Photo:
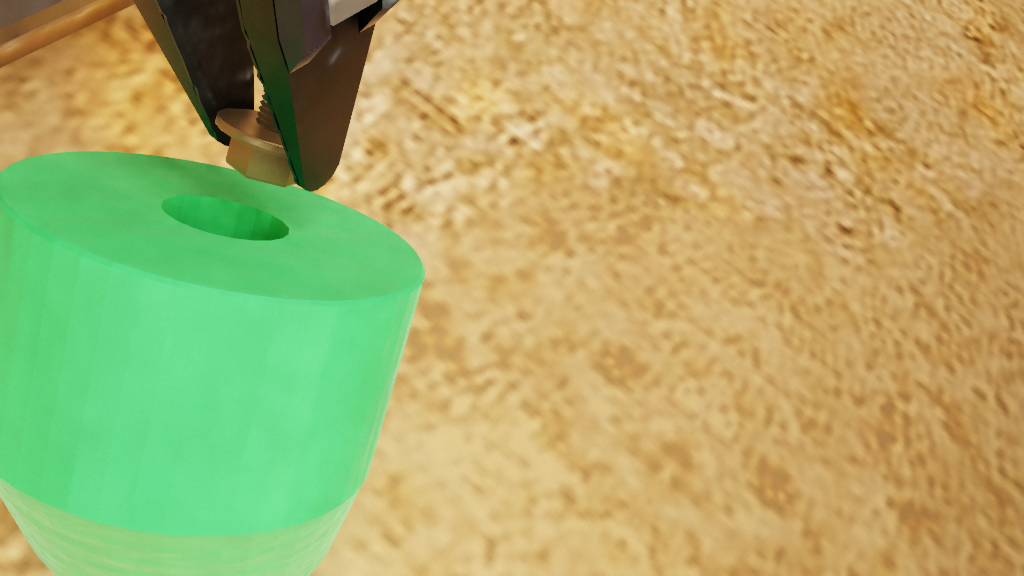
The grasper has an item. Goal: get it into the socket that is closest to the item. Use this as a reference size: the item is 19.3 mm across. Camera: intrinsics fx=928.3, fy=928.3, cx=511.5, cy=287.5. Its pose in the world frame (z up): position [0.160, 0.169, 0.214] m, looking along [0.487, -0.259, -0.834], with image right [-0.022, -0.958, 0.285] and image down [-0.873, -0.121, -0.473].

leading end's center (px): (264, 173)
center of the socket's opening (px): (226, 217)
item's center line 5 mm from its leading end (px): (272, 145)
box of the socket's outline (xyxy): [161, 195, 289, 240]
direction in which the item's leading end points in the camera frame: [-0.33, 0.89, 0.32]
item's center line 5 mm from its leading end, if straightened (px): (271, 145)
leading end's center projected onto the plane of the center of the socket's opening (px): (255, 216)
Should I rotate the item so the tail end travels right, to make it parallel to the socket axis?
no
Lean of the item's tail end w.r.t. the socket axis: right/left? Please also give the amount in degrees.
right, 2 degrees
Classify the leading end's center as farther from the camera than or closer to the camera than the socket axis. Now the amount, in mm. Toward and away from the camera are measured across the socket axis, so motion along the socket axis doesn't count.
farther, 4.2 mm
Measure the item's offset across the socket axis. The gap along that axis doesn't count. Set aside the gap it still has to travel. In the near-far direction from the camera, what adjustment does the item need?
Move it nearer the camera.
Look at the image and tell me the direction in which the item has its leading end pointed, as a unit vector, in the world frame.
[-0.61, 0.13, -0.78]
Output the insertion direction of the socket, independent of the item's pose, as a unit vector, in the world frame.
[-0.66, 0.09, -0.75]
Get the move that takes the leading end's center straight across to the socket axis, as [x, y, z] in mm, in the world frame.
[-2.9, 4.4, 3.1]
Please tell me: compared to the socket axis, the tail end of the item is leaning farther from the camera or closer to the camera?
closer
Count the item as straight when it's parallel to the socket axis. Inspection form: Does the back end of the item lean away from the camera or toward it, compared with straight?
The back end leans 3° toward the camera.
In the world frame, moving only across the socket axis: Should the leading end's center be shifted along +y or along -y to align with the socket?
+y
